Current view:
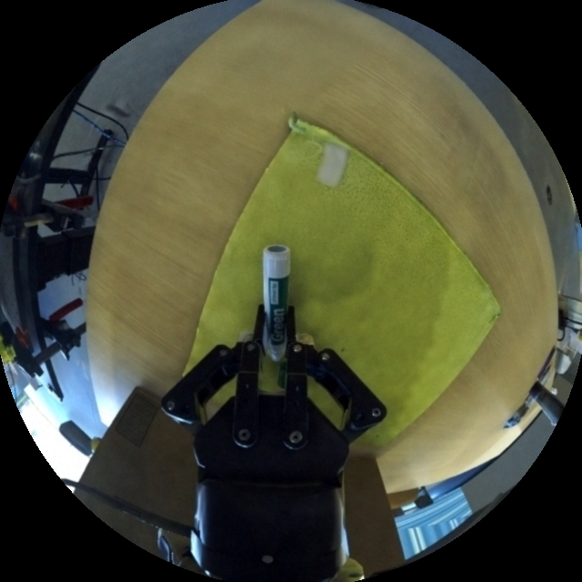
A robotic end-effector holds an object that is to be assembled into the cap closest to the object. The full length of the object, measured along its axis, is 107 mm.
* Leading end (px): [276, 358]
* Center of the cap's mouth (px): [286, 366]
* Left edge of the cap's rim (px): [279, 366]
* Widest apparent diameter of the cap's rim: 15 px
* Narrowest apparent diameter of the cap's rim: 9 px
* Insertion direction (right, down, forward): [-0.03, 0.95, 0.32]
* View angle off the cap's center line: 50°
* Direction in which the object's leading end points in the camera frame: [-0.04, 0.85, 0.53]
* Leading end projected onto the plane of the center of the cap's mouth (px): [276, 365]
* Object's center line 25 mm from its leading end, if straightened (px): [276, 336]
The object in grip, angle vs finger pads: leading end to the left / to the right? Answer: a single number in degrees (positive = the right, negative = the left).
0
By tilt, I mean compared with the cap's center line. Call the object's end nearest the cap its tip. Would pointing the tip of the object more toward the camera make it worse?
No
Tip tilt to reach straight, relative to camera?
13° toward the camera.
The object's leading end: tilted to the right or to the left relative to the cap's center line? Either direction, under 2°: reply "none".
none
